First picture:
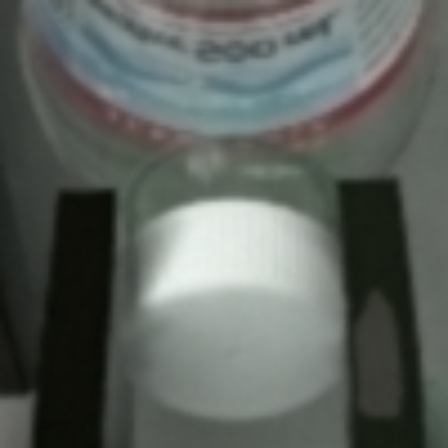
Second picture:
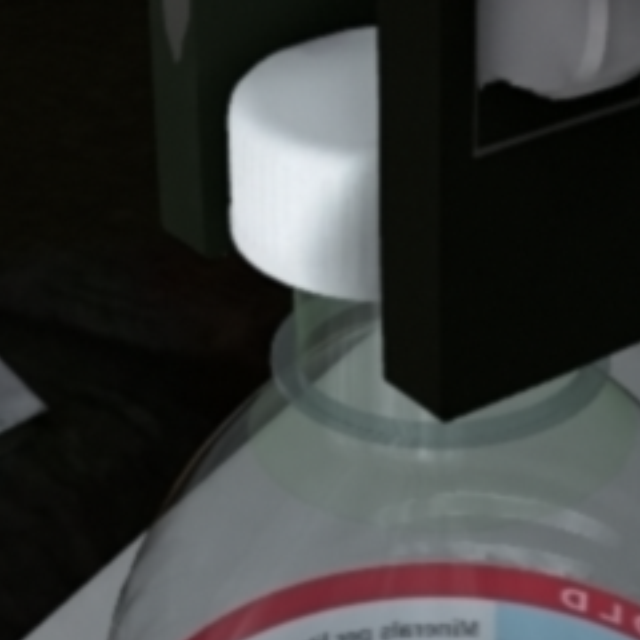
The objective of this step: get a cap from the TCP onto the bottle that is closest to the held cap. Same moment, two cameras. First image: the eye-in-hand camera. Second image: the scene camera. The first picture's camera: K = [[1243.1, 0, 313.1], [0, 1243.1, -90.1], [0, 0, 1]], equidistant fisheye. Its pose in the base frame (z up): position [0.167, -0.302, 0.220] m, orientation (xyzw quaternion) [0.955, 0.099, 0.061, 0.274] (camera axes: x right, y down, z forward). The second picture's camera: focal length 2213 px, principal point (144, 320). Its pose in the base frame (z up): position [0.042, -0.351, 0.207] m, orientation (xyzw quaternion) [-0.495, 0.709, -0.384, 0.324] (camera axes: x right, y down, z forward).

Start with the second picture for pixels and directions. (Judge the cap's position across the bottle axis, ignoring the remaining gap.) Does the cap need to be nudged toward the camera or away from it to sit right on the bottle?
Away from it
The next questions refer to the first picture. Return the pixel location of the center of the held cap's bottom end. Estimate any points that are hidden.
(233, 281)
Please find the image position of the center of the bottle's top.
(231, 221)
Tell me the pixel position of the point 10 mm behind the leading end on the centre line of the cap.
(234, 348)
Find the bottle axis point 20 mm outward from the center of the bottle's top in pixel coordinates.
(234, 346)
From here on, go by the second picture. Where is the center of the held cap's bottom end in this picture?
(401, 216)
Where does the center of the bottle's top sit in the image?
(439, 343)
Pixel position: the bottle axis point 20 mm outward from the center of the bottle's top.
(436, 125)
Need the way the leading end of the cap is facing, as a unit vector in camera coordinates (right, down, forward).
[0.07, 0.86, 0.50]
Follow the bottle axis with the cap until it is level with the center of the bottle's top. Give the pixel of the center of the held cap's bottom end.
(404, 355)
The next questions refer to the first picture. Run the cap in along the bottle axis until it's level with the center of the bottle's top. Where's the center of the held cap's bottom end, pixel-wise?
(232, 202)
